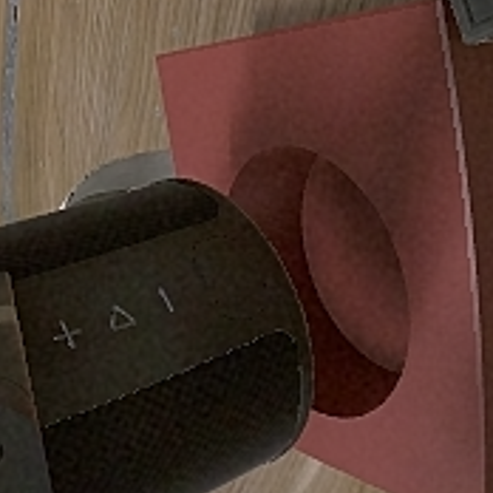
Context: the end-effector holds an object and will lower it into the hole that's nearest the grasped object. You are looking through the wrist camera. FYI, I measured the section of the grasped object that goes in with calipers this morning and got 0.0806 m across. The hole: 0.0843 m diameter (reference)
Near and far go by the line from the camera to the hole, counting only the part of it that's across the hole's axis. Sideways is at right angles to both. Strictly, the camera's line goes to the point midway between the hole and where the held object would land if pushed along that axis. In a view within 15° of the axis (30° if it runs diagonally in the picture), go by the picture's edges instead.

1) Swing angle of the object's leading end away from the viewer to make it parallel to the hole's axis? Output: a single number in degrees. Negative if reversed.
-2

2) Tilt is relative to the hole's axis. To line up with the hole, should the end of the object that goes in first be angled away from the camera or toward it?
toward

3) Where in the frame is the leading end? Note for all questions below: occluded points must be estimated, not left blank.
[217, 320]

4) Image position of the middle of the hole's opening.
[305, 285]

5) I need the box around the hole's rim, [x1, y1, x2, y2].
[222, 145, 409, 418]

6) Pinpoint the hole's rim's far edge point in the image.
[236, 311]

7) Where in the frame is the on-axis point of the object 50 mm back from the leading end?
[49, 385]

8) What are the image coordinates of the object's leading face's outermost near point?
[300, 289]

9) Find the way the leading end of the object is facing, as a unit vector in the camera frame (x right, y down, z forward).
[0.85, -0.19, 0.50]

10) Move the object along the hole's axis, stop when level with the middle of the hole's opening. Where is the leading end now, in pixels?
[313, 284]
